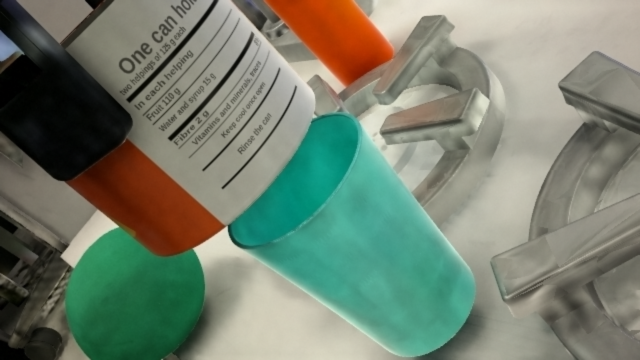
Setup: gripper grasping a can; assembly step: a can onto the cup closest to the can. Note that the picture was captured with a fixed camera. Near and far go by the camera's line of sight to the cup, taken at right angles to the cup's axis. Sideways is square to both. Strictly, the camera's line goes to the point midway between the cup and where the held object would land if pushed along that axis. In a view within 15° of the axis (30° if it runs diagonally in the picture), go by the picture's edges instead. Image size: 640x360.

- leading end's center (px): (231, 168)
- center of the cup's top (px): (290, 176)
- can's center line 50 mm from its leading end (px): (97, 40)
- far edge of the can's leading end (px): (210, 146)
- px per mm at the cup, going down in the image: 3.6
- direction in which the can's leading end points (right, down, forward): [0.64, 0.65, 0.41]

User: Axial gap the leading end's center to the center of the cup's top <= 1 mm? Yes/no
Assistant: no
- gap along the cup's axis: 9.6 mm
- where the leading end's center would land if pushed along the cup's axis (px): (253, 188)
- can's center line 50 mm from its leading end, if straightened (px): (95, 44)

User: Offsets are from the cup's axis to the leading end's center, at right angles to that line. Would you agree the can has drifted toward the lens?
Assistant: No

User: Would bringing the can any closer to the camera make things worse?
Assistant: No

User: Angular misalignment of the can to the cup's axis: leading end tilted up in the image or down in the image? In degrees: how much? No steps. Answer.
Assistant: down, 1.1 degrees

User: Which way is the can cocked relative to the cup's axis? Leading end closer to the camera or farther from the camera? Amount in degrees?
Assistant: closer, 3.9 degrees
